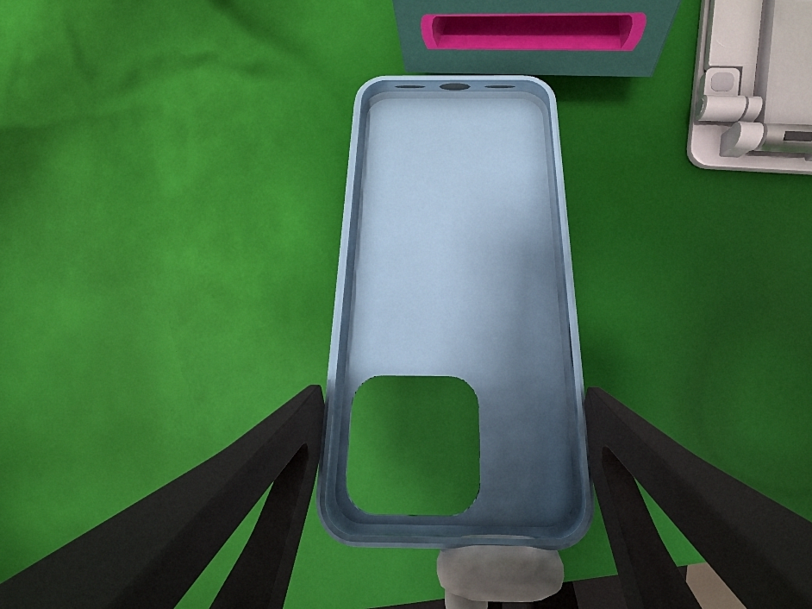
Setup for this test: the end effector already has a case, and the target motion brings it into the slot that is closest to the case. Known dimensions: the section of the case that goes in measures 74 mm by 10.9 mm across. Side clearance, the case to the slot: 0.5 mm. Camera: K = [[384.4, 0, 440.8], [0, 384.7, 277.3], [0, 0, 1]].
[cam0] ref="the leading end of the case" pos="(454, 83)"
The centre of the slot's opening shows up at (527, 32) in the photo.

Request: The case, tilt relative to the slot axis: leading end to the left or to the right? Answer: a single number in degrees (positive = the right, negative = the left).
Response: -11
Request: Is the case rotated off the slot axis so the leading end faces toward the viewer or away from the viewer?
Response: Toward
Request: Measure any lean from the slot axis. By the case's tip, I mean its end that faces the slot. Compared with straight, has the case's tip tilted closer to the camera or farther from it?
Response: Closer to the camera.
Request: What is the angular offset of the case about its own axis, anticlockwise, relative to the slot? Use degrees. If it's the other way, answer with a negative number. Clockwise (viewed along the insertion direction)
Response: -6
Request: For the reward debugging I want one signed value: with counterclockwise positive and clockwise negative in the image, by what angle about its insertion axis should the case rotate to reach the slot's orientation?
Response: 6°
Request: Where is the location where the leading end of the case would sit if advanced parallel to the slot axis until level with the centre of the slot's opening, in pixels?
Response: (464, 47)
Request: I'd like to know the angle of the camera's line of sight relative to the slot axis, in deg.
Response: 27
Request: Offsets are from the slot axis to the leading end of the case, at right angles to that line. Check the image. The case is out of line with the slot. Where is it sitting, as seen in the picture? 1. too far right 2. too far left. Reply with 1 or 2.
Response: 2
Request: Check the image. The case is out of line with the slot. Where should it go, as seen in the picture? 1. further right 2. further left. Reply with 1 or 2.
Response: 1
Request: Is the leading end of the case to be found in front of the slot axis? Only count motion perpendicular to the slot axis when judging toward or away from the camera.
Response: No
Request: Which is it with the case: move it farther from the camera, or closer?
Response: Move it closer to the camera, 10.5 mm.
